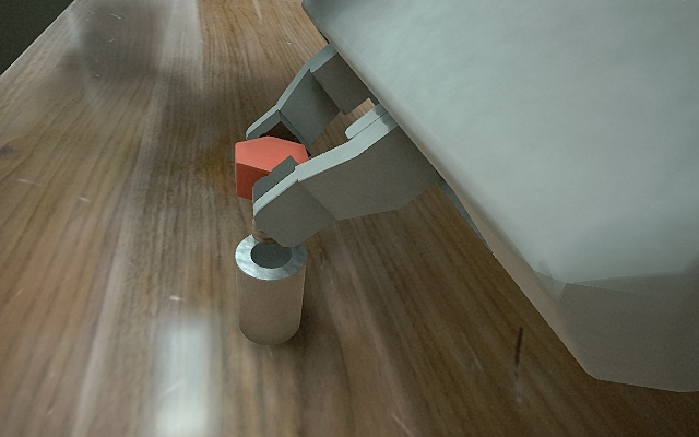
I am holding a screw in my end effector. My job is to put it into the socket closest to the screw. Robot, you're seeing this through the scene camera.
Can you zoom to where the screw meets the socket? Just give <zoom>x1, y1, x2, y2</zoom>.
<zoom>140, 130, 340, 330</zoom>
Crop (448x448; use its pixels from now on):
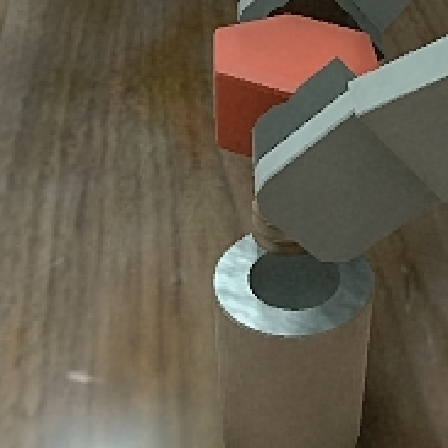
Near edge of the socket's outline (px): (294, 310)
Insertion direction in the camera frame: [-0.14, 0.76, 0.63]
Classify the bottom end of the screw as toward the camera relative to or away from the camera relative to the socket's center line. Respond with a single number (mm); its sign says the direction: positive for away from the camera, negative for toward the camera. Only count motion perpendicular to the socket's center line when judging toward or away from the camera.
6
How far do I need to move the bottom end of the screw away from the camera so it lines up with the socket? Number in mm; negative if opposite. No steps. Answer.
-6
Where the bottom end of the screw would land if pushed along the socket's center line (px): (289, 250)
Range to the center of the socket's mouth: 14.7 cm
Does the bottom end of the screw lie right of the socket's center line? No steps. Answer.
No
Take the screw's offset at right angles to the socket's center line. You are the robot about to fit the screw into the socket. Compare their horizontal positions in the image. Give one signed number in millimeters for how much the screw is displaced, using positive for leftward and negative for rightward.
+1 mm
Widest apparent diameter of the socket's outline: 93 px
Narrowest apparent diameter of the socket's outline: 65 px
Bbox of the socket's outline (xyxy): [248, 245, 340, 310]
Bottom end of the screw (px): (289, 237)
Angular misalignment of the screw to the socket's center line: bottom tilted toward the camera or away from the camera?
Toward
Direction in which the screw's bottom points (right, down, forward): [-0.15, 0.81, 0.57]
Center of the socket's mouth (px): (294, 277)
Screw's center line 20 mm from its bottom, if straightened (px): (291, 139)
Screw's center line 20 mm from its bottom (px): (294, 134)
